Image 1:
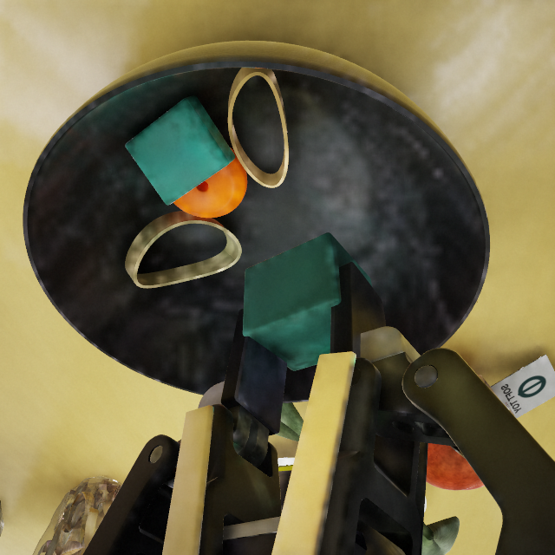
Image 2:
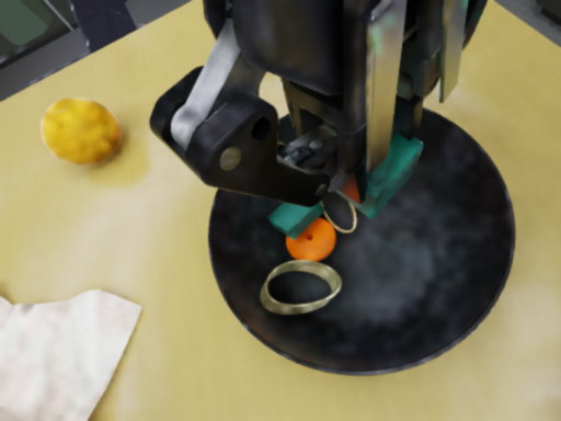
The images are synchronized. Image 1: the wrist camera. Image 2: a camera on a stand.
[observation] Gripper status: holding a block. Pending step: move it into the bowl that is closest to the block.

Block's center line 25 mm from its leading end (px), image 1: (308, 332)
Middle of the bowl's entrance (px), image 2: (342, 210)
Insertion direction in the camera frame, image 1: [0.04, -0.71, 0.71]
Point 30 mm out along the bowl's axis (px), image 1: (248, 348)
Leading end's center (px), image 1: (308, 272)
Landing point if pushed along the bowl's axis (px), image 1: (308, 264)

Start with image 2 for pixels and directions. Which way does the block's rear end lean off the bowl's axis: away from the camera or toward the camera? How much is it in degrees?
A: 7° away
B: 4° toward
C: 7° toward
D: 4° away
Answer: C

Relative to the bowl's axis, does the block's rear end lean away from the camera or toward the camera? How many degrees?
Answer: Toward, 7°
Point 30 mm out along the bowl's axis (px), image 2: (338, 185)

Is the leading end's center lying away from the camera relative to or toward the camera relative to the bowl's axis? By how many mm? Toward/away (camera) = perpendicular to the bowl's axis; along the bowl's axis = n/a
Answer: Away, 15.5 mm

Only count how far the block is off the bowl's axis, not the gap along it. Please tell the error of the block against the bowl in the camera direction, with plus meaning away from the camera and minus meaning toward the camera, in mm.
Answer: +15.5 mm

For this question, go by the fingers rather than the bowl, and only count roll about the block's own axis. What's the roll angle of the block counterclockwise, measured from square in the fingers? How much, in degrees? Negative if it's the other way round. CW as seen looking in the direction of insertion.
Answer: 1
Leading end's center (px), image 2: (371, 181)
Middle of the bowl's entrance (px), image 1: (254, 285)
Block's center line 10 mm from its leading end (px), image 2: (372, 174)
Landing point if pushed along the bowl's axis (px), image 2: (371, 184)
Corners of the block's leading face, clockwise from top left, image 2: (370, 144), (413, 172), (371, 220), (330, 189)
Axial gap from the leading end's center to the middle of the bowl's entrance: 4.2 mm
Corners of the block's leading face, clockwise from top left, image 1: (242, 268), (329, 229), (373, 276), (290, 307)
